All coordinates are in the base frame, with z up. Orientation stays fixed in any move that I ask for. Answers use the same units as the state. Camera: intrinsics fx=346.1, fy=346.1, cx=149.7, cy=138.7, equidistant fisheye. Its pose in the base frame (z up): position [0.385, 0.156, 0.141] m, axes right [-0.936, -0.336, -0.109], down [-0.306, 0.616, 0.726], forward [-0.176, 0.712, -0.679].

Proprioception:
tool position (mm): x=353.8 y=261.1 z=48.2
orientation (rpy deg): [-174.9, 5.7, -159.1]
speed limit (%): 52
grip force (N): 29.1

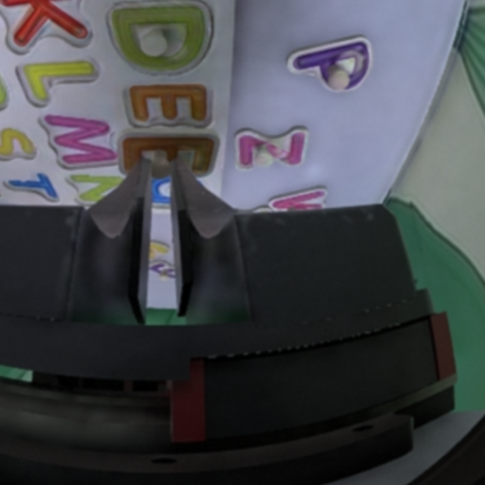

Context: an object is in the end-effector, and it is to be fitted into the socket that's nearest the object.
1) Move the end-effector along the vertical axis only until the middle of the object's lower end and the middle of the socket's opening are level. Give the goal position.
x=353.8 y=261.1 z=17.1
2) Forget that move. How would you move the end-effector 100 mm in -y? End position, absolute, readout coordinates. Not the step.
x=353.8 y=161.1 z=48.2
